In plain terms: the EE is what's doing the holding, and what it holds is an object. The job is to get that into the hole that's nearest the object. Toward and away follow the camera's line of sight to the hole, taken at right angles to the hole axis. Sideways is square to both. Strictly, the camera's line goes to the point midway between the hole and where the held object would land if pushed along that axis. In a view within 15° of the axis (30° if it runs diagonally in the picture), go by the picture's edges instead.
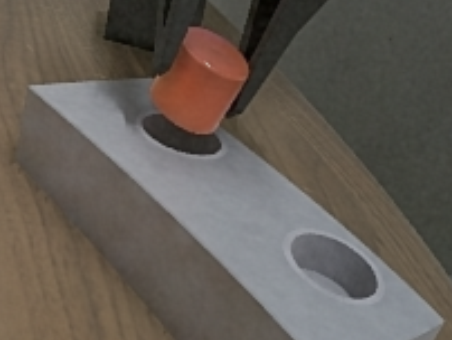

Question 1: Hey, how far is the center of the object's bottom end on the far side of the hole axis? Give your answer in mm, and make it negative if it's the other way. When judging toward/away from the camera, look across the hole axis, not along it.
0.0

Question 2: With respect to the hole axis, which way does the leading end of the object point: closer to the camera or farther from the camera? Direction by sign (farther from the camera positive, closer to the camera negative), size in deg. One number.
9

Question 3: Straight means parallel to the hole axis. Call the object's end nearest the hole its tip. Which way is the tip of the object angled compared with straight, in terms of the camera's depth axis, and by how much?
Away from the camera, 9°

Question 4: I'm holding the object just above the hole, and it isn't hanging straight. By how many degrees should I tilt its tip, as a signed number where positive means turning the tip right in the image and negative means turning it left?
15°

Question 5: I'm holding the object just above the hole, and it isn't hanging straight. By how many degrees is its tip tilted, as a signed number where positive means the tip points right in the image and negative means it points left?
-15°

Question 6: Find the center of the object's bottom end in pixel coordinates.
(183, 106)

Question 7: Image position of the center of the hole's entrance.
(181, 133)

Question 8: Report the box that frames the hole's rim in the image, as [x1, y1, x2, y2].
[141, 113, 221, 155]

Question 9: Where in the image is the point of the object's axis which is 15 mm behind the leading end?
(203, 74)

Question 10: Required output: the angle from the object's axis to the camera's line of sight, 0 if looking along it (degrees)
61

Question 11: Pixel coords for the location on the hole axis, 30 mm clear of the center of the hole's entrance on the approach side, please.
(202, 55)

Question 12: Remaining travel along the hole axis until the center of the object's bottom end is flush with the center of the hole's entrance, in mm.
10.0 mm

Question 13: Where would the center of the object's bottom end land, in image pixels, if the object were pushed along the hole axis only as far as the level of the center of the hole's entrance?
(177, 132)

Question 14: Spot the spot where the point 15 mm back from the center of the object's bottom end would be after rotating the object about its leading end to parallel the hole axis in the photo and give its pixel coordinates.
(193, 67)
